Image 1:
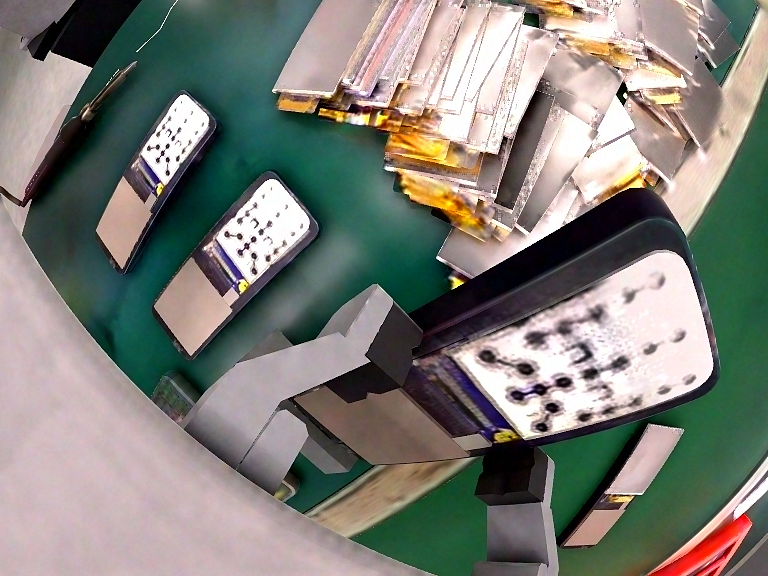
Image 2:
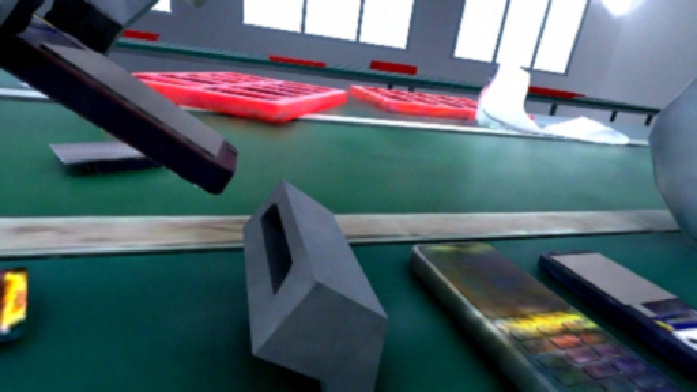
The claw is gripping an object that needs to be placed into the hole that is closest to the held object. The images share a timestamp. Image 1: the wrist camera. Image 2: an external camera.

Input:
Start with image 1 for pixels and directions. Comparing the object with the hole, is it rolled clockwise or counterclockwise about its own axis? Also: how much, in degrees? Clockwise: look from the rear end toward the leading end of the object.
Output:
Counterclockwise, 5°

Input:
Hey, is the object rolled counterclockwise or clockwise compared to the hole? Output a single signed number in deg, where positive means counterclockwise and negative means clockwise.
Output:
5

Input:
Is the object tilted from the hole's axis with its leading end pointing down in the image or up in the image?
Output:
Up

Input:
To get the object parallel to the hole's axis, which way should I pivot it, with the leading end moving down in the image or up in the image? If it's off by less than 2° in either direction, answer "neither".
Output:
Down

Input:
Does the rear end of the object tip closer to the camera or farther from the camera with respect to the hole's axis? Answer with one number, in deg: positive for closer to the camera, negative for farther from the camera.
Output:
-4

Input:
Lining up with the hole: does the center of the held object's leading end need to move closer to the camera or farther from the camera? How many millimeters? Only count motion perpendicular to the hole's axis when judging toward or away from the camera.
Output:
Farther, 7.6 mm

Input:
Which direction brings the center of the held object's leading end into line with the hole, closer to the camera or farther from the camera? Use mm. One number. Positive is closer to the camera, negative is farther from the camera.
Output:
-7.6

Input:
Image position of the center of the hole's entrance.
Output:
(307, 404)

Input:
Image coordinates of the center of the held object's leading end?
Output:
(328, 424)

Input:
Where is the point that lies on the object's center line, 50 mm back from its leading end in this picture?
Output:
(414, 405)

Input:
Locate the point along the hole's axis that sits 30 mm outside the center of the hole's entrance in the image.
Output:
(333, 389)

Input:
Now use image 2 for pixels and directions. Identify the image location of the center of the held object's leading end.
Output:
(231, 170)

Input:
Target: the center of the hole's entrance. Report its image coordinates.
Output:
(274, 240)

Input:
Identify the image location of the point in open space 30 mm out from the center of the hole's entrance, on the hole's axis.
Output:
(202, 199)

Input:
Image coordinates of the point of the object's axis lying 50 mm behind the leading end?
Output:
(88, 78)

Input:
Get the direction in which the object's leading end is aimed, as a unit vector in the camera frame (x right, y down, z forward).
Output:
[0.76, 0.54, 0.36]

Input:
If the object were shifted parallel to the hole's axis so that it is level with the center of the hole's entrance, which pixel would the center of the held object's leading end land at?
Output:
(290, 207)

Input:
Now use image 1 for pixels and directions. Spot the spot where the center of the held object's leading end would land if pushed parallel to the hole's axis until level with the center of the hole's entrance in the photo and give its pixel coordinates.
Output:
(306, 433)
